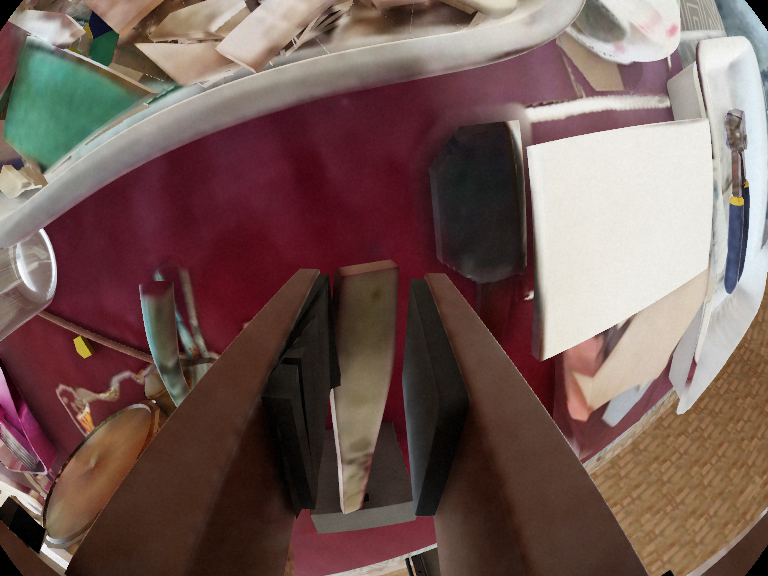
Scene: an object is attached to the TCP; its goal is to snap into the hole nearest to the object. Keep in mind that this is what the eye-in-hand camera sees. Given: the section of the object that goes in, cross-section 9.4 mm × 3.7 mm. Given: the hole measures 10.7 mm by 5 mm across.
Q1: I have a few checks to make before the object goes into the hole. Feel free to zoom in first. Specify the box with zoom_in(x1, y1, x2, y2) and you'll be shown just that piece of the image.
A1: zoom_in(290, 450, 400, 560)
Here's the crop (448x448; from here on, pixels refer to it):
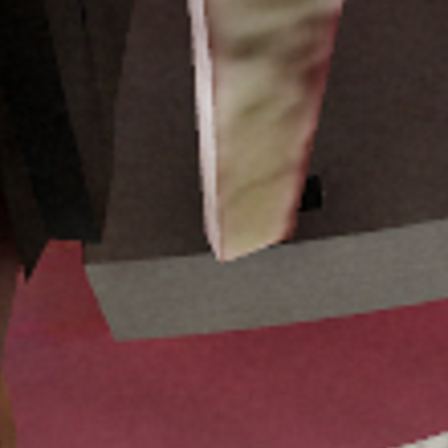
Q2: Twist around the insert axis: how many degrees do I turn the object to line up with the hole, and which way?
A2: 17°, clockwise
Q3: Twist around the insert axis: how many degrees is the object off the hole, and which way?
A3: 17°, counterclockwise
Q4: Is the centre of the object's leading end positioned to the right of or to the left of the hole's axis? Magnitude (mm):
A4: Left, 4 mm
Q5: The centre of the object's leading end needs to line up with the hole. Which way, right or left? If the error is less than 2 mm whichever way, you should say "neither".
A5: Right
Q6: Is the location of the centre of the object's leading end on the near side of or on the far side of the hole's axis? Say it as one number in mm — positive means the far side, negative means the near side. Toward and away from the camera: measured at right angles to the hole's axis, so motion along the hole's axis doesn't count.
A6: -9
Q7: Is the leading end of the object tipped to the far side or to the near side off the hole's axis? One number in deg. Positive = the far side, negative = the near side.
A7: +9
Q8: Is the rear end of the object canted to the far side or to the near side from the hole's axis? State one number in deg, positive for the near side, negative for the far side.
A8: +9
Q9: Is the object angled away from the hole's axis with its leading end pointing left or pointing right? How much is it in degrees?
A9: Left, 6°
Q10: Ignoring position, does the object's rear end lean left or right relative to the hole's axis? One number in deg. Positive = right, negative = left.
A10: +6
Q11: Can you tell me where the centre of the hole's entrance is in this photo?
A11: [276, 197]
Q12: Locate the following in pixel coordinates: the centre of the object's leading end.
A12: [250, 236]
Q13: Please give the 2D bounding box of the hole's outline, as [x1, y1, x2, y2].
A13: [229, 174, 325, 220]
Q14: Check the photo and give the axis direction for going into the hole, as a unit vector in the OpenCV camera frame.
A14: [0.03, 0.94, 0.35]
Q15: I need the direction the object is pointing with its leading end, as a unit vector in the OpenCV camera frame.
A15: [-0.10, 0.88, 0.47]
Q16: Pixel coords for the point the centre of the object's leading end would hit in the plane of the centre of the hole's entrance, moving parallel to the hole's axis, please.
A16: [256, 264]
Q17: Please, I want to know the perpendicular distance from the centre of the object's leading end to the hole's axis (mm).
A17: 10 mm
